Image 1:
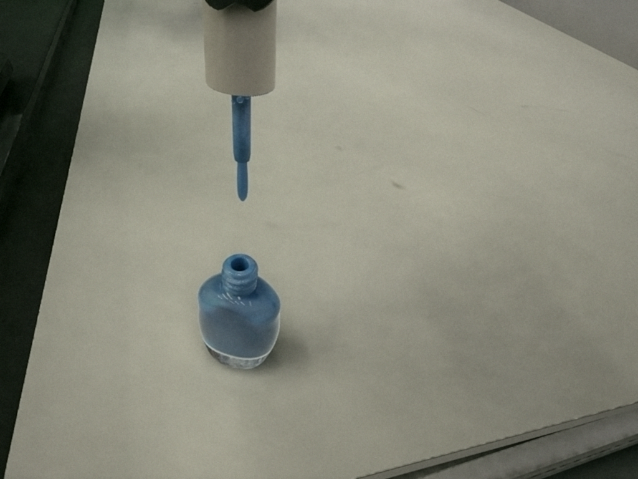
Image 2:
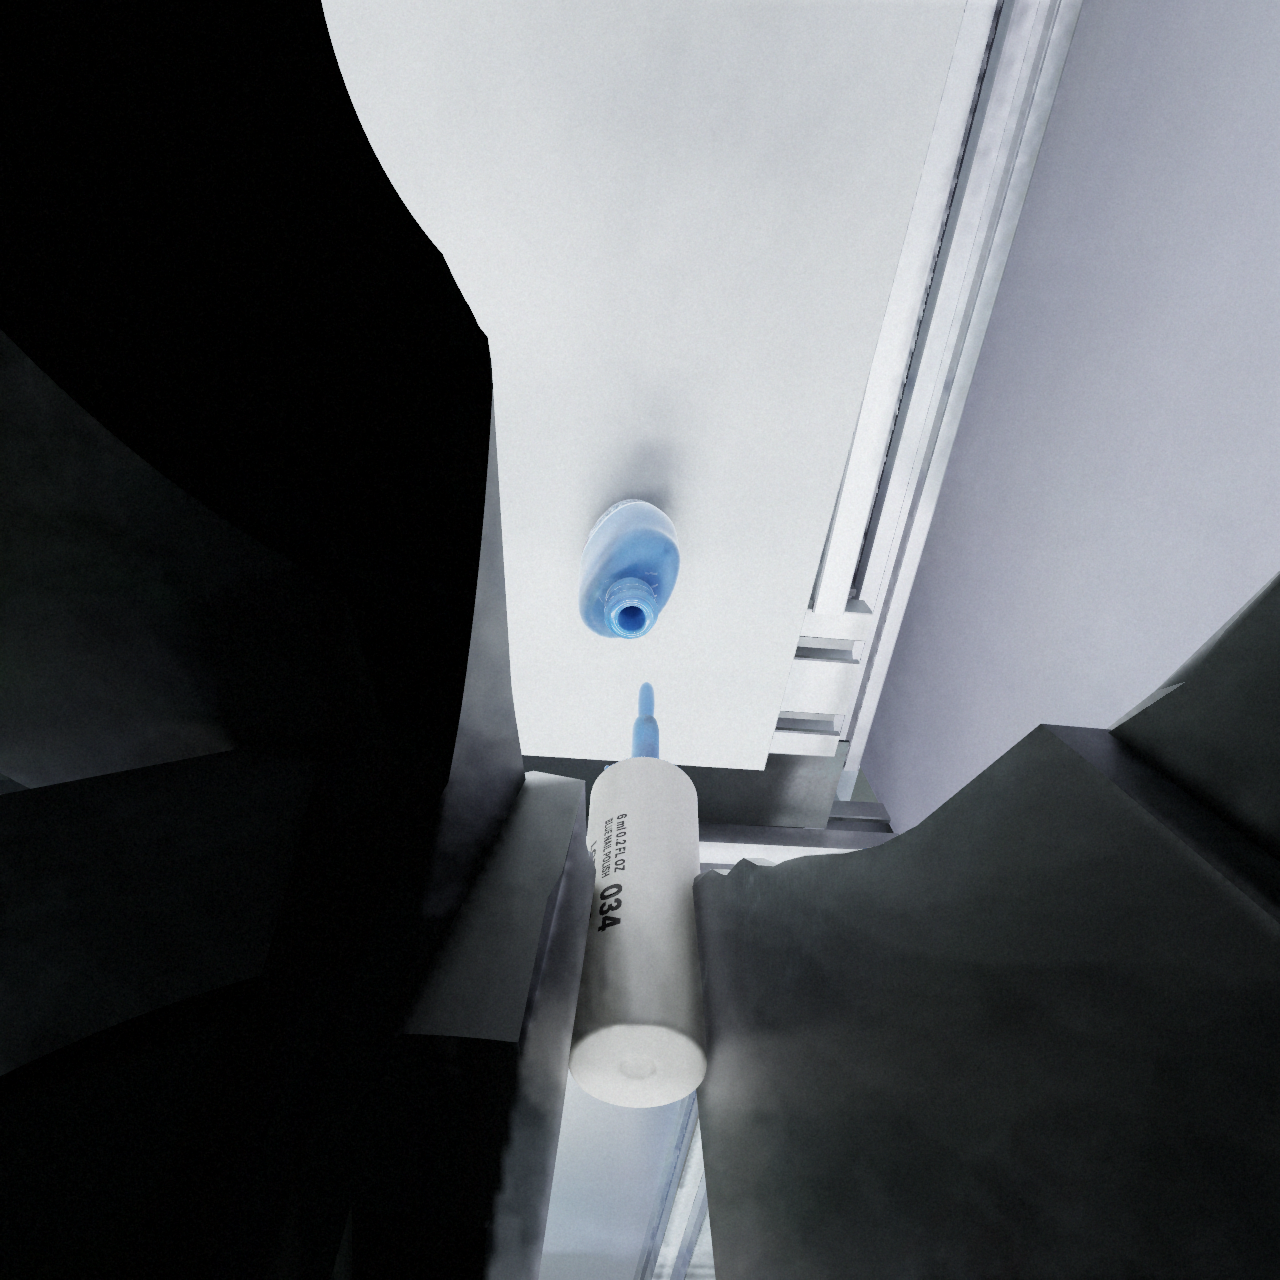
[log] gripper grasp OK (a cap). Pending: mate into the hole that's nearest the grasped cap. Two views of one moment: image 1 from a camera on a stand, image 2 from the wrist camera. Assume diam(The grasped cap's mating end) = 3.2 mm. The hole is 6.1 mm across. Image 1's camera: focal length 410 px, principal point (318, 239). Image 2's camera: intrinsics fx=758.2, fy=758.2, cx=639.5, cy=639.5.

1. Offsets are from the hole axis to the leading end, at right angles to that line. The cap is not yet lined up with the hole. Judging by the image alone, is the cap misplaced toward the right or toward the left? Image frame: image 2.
Toward the right
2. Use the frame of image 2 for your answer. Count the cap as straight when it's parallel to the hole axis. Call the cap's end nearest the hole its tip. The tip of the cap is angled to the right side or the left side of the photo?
It is angled to the right side.
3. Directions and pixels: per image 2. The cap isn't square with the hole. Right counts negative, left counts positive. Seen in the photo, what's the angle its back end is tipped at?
3.7°
